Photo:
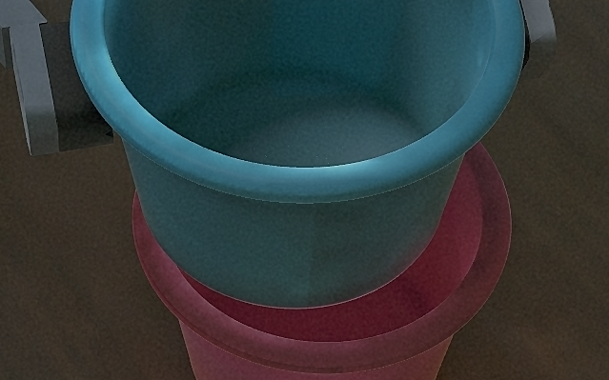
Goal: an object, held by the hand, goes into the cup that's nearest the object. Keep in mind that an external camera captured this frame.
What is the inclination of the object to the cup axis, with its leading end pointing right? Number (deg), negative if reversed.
0
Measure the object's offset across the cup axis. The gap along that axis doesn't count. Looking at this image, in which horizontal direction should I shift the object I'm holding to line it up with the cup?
To the right.
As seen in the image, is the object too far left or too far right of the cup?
Too far left
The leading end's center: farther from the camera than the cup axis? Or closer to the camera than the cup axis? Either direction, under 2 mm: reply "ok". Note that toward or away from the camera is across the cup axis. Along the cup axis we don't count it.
Farther
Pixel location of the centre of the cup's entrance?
[322, 207]
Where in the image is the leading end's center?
[292, 186]
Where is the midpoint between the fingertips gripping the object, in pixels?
[297, 112]
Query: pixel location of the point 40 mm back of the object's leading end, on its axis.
[298, 38]
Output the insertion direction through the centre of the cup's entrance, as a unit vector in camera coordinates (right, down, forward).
[-0.05, 0.57, 0.82]
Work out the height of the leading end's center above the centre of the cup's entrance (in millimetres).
2.4 mm
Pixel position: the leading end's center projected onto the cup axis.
[323, 199]
